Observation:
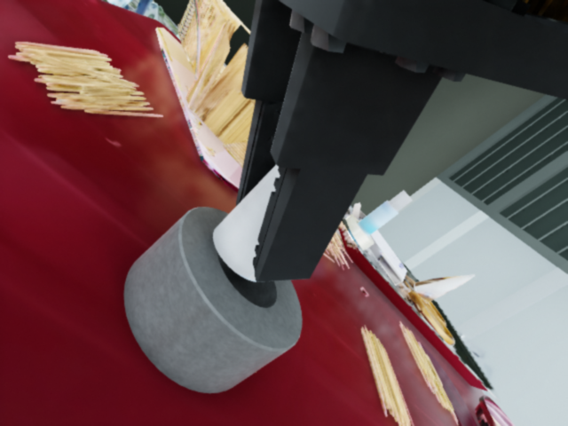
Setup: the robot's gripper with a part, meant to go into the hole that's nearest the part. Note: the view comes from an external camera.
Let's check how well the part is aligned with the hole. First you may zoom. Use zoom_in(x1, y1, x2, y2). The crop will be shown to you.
zoom_in(140, 190, 310, 360)
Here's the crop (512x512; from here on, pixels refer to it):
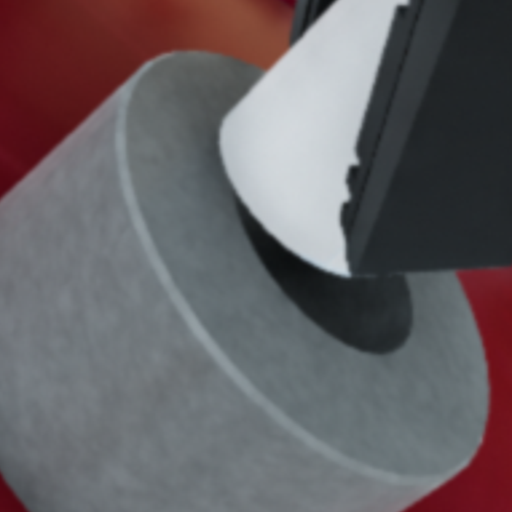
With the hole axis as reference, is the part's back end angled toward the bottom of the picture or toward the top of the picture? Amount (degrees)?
4° up
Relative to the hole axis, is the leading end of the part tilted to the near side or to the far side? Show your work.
If it were straight, the part would be seen about 64° from end-on
It's seen about 60° from end-on
Its back end leans 64 - 60 = 4° to the near side, so its leading end points to the far side
=> far side
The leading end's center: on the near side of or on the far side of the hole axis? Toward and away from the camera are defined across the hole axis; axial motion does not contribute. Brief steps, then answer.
Leading end at (309, 186), hole at (327, 241)
Gap along the axis ≈ 1.6 mm
Pushed straight in, it lands at (298, 195)
Its miss has a component of 7.1 px to the far side
Scale that way ≈ 4.43 px/mm
Offset = 7.1 / 4.43 = 1.6 mm
=> far side
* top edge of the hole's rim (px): (247, 143)
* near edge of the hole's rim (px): (277, 287)
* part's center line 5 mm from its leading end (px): (339, 156)
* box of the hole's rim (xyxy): [232, 139, 412, 353]
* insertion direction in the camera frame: [-0.74, 0.62, 0.27]
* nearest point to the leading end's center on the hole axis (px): (338, 232)
